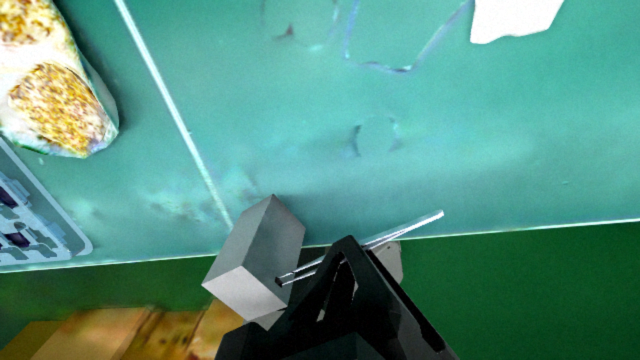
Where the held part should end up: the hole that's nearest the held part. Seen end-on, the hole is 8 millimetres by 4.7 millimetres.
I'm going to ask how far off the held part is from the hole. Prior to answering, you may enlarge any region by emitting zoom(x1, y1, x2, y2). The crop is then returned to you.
zoom(240, 230, 340, 330)
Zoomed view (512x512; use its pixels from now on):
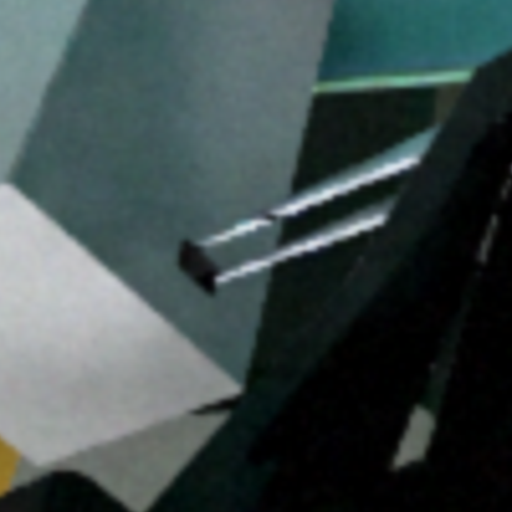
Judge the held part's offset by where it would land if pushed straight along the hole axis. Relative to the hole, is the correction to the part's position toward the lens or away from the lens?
Away from the lens
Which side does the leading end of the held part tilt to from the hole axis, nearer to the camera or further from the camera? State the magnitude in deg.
1° nearer
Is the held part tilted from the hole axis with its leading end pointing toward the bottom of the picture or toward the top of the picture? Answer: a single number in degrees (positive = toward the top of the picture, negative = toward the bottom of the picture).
-1
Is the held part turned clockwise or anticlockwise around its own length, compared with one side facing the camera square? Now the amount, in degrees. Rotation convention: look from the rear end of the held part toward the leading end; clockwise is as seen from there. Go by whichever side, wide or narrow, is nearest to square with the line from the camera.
Hard to tell from this view: somewhere between 12° anticlockwise and 47° anticlockwise. I'd look again from closer, or from another side.
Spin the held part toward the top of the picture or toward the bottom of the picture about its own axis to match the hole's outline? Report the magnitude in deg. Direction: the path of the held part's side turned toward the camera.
Can't tell exactly from this view: somewhere between 13° down and 48° down. I'd look again from closer, or from another side.
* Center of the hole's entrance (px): x=198, y=267
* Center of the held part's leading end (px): x=206, y=263
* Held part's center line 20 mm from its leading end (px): x=323, y=213
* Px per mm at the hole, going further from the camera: 4.8
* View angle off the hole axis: 51°
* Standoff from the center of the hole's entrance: 3.0 mm
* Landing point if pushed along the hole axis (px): x=190, y=270
